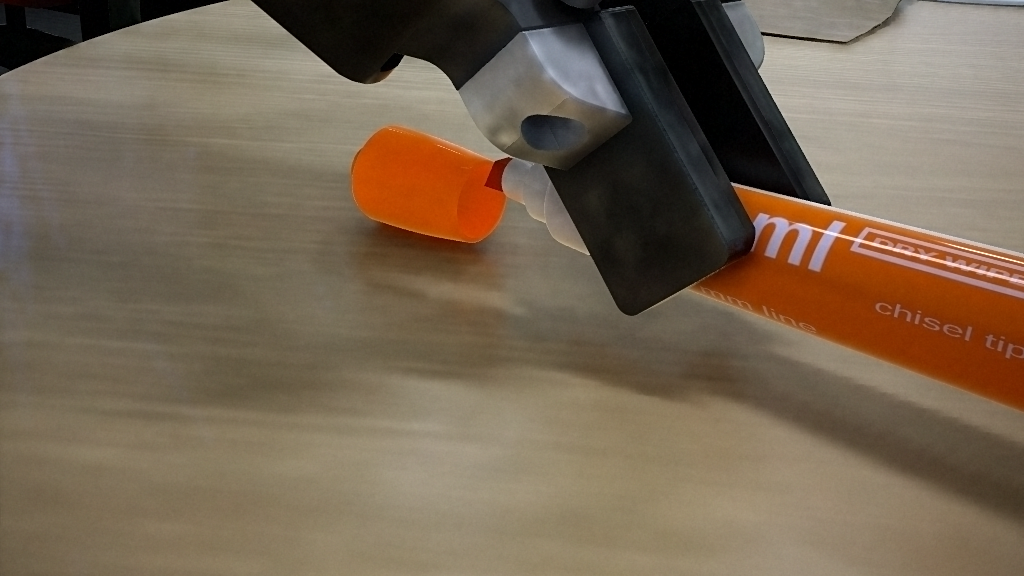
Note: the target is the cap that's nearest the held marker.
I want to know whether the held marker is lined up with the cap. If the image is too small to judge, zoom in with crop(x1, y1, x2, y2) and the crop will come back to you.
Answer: crop(410, 90, 640, 320)
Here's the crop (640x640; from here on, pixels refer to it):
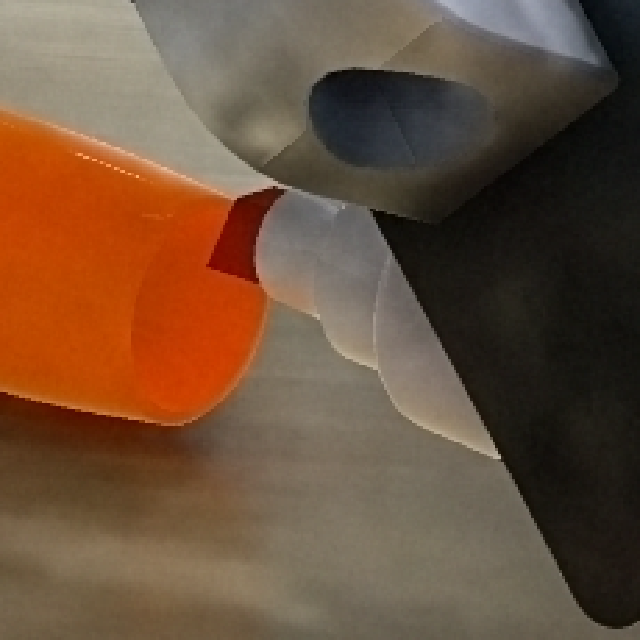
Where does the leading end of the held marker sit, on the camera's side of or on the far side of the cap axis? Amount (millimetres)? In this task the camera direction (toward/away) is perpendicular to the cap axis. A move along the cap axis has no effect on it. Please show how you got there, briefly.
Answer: Leading end at [226, 238], cap at [198, 312]
Gap along the axis ≈ 1.9 mm
Pushed straight in, it lands at [202, 231]
Its miss has a component of 18.4 px towards the camera
Scale that way ≈ 9.73 px/mm
Offset = 18.4 / 9.73 = 1.9 mm
Answer: camera's side, 1.9 mm
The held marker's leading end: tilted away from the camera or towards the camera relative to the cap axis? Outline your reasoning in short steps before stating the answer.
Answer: Leading end at [226, 238]
10 mm back along its center line: [344, 274]
If it were straight, that would be at [353, 274]
The difference has a component of 8.2 px towards the camera
At about 9.51 px/mm, that's 8.2 / 9.51 = 0.9 mm
Its tail end leans asin(0.9 / 10) = 5° that way, so its leading end points away from the camera
Answer: away
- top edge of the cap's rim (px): [227, 213]
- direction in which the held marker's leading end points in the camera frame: [-0.72, -0.29, 0.63]
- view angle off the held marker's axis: 48 degrees
